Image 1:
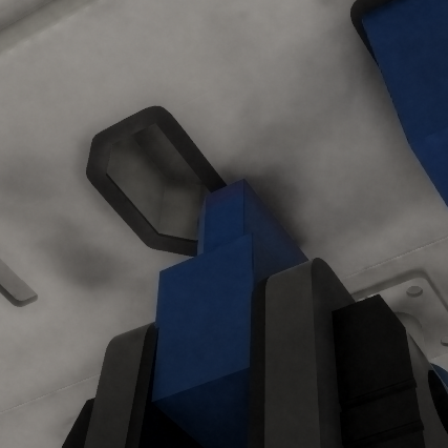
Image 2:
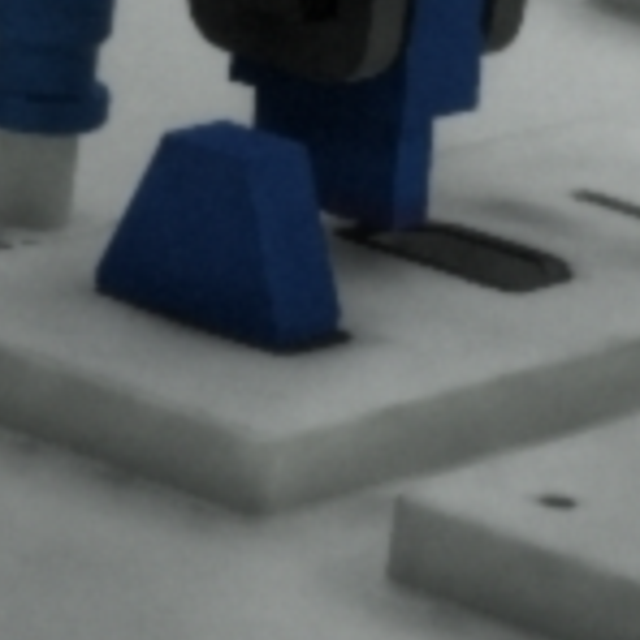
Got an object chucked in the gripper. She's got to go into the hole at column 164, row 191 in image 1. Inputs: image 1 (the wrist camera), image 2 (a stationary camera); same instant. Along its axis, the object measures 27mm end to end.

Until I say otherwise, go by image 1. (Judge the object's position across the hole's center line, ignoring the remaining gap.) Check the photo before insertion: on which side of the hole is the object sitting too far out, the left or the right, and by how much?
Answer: The right, 11 mm
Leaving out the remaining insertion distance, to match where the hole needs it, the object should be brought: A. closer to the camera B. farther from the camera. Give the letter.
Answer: A
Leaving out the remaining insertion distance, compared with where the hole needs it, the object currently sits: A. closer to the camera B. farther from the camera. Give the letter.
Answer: B
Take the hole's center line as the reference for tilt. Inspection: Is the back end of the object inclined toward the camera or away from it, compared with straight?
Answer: The back end is inclined 4° away from the camera.
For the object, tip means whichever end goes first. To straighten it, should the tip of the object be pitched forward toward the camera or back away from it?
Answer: The tip should be pitched back away from the camera.
